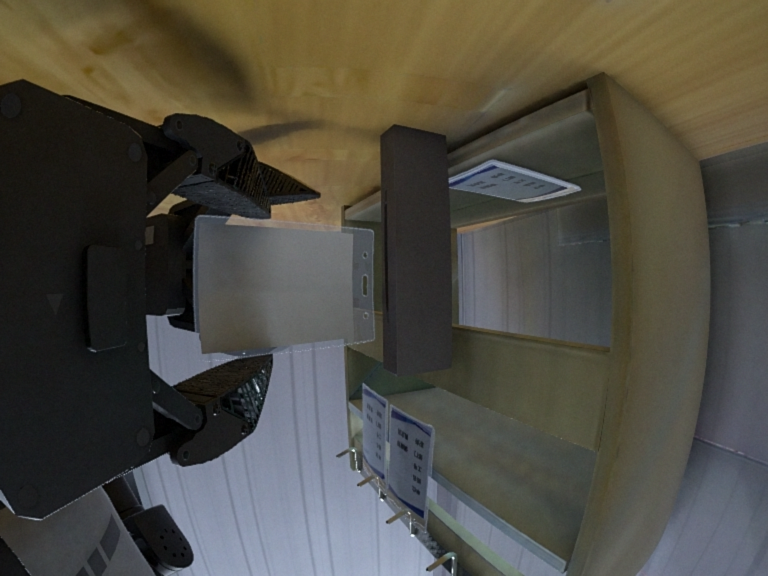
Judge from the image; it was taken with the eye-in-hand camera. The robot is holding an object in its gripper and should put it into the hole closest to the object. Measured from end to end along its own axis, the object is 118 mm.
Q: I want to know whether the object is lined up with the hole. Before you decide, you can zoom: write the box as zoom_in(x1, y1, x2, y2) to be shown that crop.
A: zoom_in(110, 160, 450, 500)
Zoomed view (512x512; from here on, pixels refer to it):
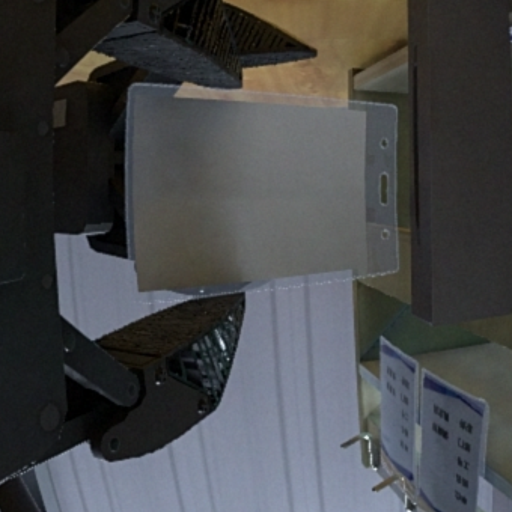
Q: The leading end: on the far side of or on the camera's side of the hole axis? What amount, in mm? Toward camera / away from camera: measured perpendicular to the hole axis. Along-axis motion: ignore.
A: 1 mm to the far side
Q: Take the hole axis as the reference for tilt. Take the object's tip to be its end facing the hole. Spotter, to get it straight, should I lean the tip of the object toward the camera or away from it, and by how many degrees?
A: Toward the camera, 16°
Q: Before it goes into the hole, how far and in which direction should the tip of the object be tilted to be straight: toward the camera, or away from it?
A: 16° toward the camera
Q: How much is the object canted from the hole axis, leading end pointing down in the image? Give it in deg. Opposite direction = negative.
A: 1
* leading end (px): (397, 188)
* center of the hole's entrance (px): (415, 144)
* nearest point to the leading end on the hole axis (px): (397, 144)
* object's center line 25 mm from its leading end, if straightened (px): (343, 189)
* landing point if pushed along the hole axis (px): (414, 188)
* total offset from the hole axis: 20 mm
